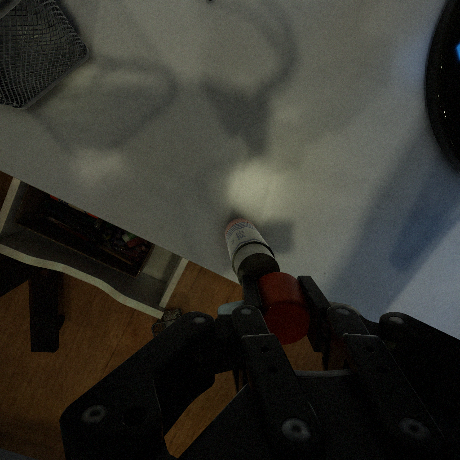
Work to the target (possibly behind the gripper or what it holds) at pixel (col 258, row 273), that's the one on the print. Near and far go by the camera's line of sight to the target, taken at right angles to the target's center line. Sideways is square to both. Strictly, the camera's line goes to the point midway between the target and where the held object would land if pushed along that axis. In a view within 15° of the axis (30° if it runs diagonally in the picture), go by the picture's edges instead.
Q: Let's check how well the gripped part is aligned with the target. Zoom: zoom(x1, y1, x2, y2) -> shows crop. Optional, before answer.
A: zoom(200, 220, 340, 360)
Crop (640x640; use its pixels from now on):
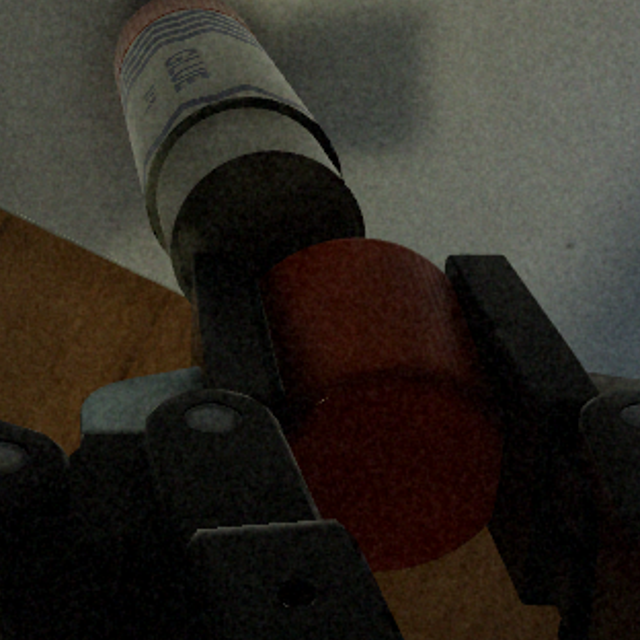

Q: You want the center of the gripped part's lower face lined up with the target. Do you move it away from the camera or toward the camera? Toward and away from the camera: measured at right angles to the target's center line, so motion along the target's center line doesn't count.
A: Toward

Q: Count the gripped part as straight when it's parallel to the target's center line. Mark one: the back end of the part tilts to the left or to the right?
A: left

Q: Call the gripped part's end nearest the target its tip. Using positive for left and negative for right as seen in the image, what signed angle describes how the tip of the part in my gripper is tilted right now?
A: -8°

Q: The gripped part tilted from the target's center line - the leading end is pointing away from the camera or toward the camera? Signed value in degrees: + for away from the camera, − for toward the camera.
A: -9

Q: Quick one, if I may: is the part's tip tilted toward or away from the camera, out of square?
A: Toward

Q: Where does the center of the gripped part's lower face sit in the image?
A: (348, 334)

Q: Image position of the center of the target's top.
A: (268, 245)

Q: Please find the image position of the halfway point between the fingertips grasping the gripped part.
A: (345, 334)

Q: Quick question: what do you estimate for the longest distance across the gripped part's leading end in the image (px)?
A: 230 px

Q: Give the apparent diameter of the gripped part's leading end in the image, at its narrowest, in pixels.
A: 187 px

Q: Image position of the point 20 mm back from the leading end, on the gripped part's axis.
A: (379, 449)

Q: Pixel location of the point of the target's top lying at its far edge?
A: (309, 327)

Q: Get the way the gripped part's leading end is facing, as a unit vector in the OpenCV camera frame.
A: [-0.02, -0.41, 0.91]

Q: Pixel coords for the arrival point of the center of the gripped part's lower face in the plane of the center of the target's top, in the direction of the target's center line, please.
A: (340, 319)
